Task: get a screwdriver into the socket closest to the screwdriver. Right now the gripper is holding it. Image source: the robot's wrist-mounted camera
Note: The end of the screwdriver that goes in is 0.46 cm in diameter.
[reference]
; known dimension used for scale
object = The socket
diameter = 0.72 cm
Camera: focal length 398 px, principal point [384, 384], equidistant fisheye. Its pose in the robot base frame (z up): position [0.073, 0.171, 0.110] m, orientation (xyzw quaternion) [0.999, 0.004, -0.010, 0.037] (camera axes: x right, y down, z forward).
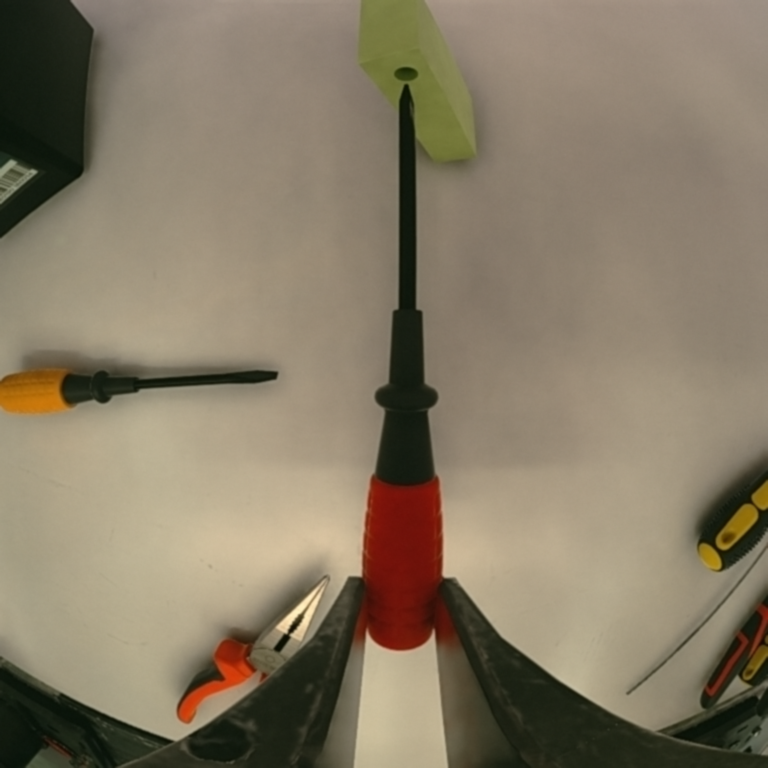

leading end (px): [406, 84]
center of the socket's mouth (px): [406, 74]
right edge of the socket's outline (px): [418, 74]
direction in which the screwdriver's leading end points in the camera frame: [0.01, -0.99, -0.12]
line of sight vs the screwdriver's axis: 54 degrees
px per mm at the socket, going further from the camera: 2.0
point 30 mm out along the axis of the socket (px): [407, 156]
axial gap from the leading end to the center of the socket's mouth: 5.9 mm
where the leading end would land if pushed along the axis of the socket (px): [406, 70]
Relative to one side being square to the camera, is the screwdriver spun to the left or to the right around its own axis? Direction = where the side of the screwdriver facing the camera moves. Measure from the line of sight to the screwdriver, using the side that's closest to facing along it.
left
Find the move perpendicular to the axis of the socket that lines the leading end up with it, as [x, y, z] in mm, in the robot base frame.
[0.1, 0.0, -1.9]
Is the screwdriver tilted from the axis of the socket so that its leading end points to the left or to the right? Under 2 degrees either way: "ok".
ok
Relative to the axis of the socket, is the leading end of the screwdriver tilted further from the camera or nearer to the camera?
nearer
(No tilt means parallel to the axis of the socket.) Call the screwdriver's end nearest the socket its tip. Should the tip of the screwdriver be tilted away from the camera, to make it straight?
Yes
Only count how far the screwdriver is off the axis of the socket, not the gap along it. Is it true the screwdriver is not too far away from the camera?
Yes
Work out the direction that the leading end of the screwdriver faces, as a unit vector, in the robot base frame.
[0.00, 1.00, 0.05]
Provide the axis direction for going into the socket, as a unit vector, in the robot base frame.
[0.00, 1.00, 0.00]
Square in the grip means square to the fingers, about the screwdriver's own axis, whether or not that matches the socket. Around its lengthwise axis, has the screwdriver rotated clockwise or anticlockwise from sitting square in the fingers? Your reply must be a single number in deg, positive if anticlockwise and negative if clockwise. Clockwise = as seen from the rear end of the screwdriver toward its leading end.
22
